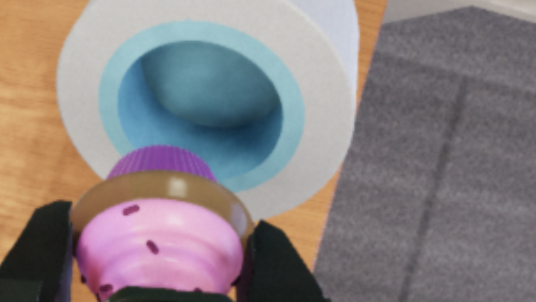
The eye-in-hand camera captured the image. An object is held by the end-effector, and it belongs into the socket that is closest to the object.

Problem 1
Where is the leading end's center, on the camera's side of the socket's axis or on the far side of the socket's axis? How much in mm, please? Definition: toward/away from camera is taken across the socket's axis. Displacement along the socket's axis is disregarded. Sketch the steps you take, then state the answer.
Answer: Leading end at [161, 180], socket at [198, 116]
Gap along the axis ≈ 23.0 mm
Pushed straight in, it lands at [177, 134]
Its miss has a component of 24.0 px away from the camera
Scale that way ≈ 2.5 px/mm
Offset = 24.0 / 2.5 = 9.6 mm
=> far side, 9.6 mm
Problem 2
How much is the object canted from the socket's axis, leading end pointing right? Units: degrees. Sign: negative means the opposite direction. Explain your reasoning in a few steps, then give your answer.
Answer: Leading end at [161, 180]
30 mm back along its center line: [159, 257]
If it were straight, that would be at [136, 251]
The difference has a component of 23.5 px right
At about 3.7 px/mm, that's 23.5 / 3.7 = 6.4 mm
Its rear end leans asin(6.4 / 30) = 12° that way, so its leading end points left
=> -12
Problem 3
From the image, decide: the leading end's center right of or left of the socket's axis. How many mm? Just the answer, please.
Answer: left, 4.3 mm
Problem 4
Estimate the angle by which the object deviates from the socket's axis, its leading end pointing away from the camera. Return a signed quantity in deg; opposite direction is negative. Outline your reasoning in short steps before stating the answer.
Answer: Leading end at [161, 180]
30 mm back along its center line: [159, 257]
If it were straight, that would be at [136, 251]
The difference has a component of 0.9 px away from the camera
At about 2.45 px/mm, that's 0.9 / 2.45 = 0.4 mm
Its rear end leans asin(0.4 / 30) = 1° that way, so its leading end points towards the camera
=> -1
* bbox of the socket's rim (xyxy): [117, 40, 283, 180]
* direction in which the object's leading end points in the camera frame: [0.04, -0.72, 0.70]
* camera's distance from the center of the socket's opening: 22.3 cm
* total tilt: 12°
